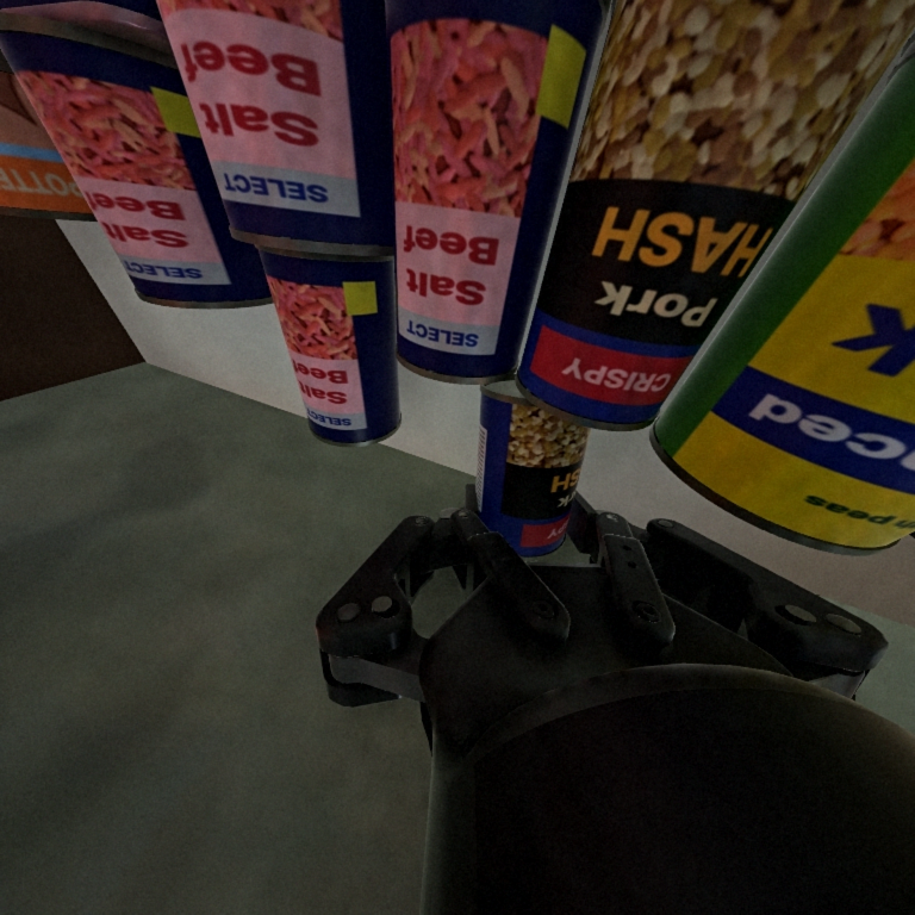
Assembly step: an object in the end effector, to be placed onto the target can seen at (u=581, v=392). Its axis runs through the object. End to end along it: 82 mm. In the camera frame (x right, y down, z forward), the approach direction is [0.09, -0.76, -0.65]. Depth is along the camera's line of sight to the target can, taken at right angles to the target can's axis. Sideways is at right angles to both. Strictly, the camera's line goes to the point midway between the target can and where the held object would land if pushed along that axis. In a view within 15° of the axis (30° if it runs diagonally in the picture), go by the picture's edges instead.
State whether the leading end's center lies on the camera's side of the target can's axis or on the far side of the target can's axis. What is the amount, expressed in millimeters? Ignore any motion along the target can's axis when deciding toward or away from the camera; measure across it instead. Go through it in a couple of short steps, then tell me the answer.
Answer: Leading end at [538, 384], target can at [581, 392]
Gap along the axis ≈ 6.5 mm
Pushed straight on, it lands at [542, 371]
Its miss has a component of 11.1 px away from the camera
Scale that way ≈ 0.94 px/mm
Offset = 11.1 / 0.94 = 11.8 mm
Answer: 11.8 mm to the far side
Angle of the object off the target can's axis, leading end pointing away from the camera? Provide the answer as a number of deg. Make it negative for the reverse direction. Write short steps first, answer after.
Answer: Leading end at [538, 384]
50 mm back along its center line: [524, 479]
If it were straight, that would be at [513, 466]
The difference has a component of 10.8 px towards the camera
At about 1.18 px/mm, that's 10.8 / 1.18 = 9.2 mm
Its back end leans asin(9.2 / 50) = 11° that way, so its leading end points away from the camera
Answer: 11
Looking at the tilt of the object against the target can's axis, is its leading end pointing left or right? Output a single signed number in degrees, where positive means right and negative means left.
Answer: -9
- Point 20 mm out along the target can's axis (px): [564, 434]
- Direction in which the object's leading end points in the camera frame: [0.02, -0.89, -0.45]
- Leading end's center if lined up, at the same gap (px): [575, 407]
